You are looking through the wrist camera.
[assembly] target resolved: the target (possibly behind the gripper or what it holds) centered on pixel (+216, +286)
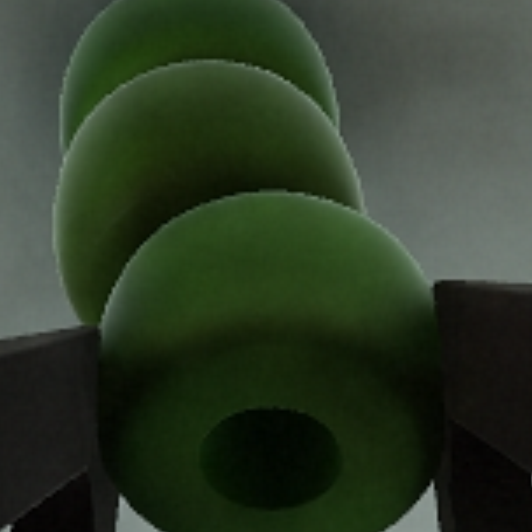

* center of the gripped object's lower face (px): [273, 307]
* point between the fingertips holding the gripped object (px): [272, 378]
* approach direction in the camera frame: [-0.11, -0.61, 0.79]
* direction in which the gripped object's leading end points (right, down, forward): [0.01, -0.60, 0.80]
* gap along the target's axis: 4 mm
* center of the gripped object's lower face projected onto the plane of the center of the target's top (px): [269, 281]
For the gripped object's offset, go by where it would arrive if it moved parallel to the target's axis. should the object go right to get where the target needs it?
no
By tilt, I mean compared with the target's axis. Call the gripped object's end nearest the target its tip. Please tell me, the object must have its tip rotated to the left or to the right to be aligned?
To the left.
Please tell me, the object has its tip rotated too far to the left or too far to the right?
Too far to the right.
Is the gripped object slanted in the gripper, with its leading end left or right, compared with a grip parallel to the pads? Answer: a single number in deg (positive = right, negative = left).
0.6
